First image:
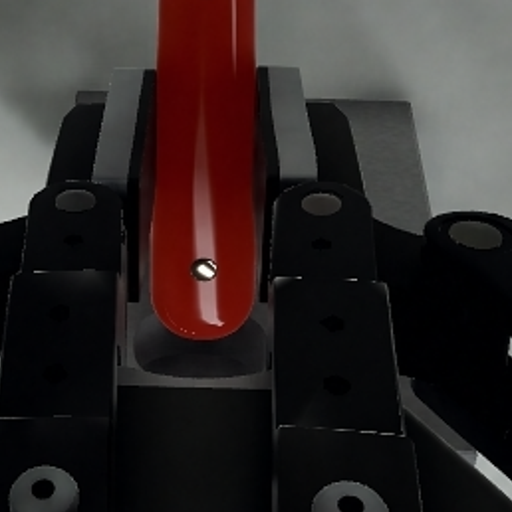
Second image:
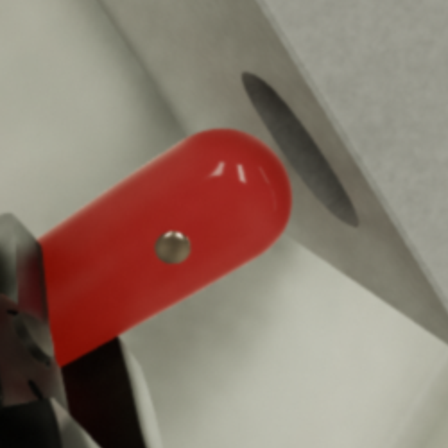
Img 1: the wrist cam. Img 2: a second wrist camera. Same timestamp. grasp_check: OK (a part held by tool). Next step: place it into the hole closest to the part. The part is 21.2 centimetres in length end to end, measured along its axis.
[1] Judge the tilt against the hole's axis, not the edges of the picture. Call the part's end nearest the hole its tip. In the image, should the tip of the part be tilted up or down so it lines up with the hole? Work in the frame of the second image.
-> up

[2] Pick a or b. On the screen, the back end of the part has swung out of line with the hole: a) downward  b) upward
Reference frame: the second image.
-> b

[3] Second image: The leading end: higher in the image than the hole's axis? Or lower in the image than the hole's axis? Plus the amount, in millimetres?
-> higher, 0.2 mm

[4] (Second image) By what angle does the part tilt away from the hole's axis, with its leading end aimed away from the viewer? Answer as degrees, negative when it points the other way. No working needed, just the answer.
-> -16
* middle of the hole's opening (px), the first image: (200, 345)
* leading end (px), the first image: (201, 333)
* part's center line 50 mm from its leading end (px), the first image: (206, 71)
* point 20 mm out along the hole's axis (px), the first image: (205, 268)
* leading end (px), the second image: (281, 161)
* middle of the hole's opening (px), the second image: (299, 150)
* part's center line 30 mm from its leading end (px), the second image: (87, 280)
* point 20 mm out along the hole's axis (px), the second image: (171, 244)
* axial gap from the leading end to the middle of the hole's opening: 2.6 mm
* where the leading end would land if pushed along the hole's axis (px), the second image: (297, 149)
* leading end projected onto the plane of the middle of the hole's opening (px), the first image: (201, 343)

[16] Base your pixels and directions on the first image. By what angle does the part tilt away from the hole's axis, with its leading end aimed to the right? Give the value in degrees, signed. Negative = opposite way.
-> 2

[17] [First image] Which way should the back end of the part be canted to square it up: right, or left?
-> It should be canted right.
